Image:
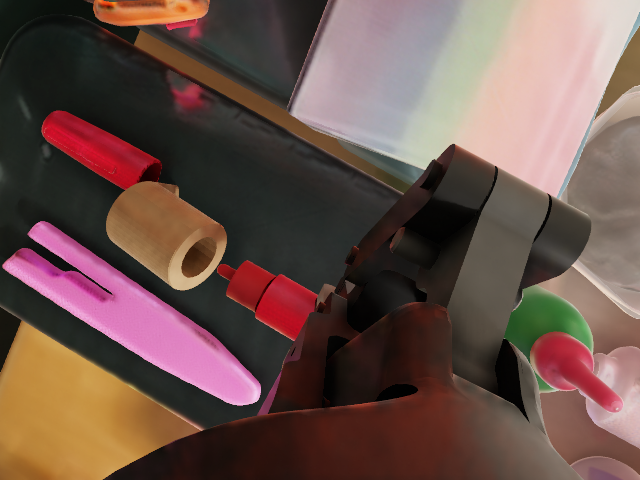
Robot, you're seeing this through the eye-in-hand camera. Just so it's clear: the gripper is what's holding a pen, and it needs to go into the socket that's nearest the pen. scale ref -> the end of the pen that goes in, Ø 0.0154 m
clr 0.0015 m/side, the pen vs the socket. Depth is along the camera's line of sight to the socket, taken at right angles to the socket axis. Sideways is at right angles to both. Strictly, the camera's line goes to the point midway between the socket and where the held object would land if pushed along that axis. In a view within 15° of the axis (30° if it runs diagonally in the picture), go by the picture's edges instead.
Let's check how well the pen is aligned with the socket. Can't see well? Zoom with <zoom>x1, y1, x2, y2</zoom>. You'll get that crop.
<zoom>140, 170, 350, 380</zoom>
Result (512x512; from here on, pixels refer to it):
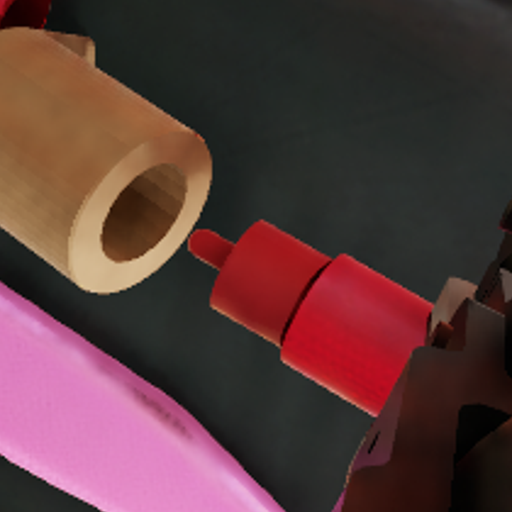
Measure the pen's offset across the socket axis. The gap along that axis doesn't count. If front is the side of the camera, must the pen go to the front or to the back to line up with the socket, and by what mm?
To the back, 4 mm.
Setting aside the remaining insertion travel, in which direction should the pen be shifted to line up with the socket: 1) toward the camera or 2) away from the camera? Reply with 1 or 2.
2
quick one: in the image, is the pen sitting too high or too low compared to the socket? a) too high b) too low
a
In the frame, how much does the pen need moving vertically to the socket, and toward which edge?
1 mm, toward the bottom edge
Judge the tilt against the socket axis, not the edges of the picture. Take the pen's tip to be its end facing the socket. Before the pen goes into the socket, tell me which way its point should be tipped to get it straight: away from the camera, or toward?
Away
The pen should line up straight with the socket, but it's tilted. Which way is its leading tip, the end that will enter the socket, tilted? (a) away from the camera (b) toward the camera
b
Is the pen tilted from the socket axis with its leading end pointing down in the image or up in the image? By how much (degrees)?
5° down
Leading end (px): (190, 236)
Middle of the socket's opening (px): (145, 213)
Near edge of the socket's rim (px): (118, 194)
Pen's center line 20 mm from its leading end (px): (301, 300)
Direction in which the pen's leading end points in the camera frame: [-0.86, -0.47, 0.17]
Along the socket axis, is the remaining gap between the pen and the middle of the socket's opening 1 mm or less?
No
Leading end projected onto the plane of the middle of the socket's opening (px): (138, 199)
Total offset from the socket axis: 4 mm
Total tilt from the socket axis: 12°
